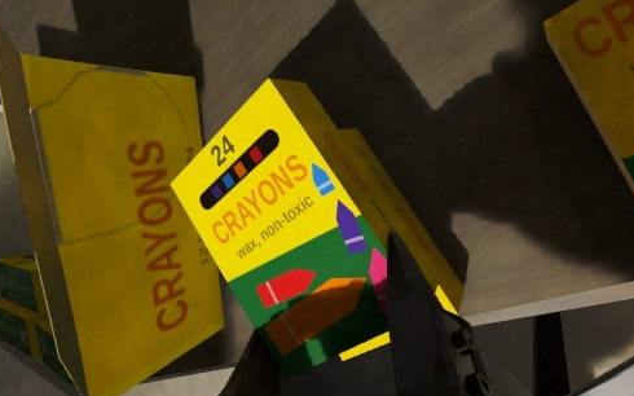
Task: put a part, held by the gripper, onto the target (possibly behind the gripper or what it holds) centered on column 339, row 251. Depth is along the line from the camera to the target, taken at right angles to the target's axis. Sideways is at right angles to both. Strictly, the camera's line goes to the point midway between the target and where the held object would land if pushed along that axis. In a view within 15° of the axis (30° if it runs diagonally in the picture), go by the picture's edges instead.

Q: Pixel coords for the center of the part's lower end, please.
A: (310, 217)
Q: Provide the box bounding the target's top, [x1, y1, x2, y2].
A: [252, 128, 459, 361]
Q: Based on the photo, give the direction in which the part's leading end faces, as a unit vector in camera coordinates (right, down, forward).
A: [0.45, -0.13, 0.89]
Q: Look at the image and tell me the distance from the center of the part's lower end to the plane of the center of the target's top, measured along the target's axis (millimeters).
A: 17.0 mm
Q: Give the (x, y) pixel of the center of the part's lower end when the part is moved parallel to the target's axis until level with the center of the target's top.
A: (329, 210)
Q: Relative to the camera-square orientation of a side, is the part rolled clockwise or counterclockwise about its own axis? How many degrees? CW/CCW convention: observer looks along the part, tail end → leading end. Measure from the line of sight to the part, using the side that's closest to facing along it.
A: counterclockwise, 11 deg
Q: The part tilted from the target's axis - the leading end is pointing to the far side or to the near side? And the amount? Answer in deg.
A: far side, 5 deg
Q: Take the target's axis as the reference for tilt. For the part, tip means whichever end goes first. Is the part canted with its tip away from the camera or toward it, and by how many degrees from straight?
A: Tip away from the camera, 5°
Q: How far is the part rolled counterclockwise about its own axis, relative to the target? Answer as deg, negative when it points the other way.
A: 1
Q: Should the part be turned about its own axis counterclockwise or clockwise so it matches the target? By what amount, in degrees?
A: clockwise, 1 deg
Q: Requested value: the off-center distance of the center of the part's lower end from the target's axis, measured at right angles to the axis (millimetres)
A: 20.6 mm
